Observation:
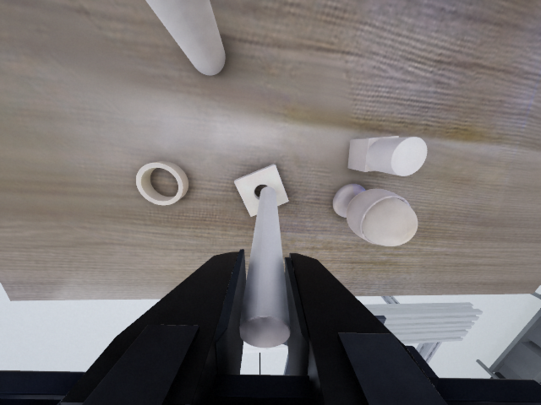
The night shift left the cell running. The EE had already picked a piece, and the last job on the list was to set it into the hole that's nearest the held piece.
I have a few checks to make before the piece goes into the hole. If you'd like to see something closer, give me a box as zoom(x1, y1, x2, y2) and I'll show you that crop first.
zoom(230, 140, 330, 240)
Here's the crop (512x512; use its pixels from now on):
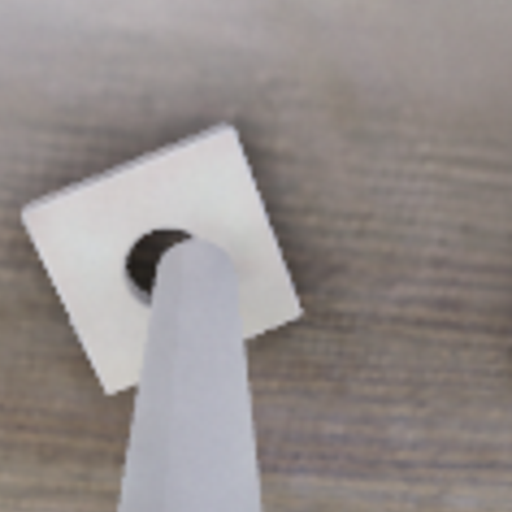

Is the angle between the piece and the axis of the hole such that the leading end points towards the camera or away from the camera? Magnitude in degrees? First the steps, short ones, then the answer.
Leading end at (196, 277)
50 mm back along its center line: (188, 409)
If it were straight, that would be at (232, 385)
The difference has a component of 13.1 px away from the camera
At about 7.03 px/mm, that's 13.1 / 7.03 = 1.9 mm
Its rear end leans asin(1.9 / 50) = 2° that way, so its leading end points towards the camera
Answer: towards, 2 degrees

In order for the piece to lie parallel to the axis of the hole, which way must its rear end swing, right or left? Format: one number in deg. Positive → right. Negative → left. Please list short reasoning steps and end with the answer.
Leading end at (196, 277)
50 mm back along its center line: (188, 409)
If it were straight, that would be at (232, 385)
The difference has a component of 49.5 px left
At about 7.74 px/mm, that's 49.5 / 7.74 = 6.4 mm
Its rear end leans asin(6.4 / 50) = 7° that way, so its leading end points right
Answer: 7

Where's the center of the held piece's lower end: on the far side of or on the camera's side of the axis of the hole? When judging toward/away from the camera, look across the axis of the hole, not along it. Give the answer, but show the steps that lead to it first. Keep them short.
Leading end at (196, 277), hole at (167, 269)
Gap along the axis ≈ 17.1 mm
Pushed straight in, it lands at (188, 253)
Its miss has a component of 9.8 px towards the camera
Scale that way ≈ 4.72 px/mm
Offset = 9.8 / 4.72 = 2.1 mm
Answer: camera's side

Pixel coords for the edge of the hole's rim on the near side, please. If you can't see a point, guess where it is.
(156, 229)

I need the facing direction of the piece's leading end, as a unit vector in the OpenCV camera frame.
[0.01, -0.39, 0.92]

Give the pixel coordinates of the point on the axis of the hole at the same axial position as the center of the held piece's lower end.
(173, 294)
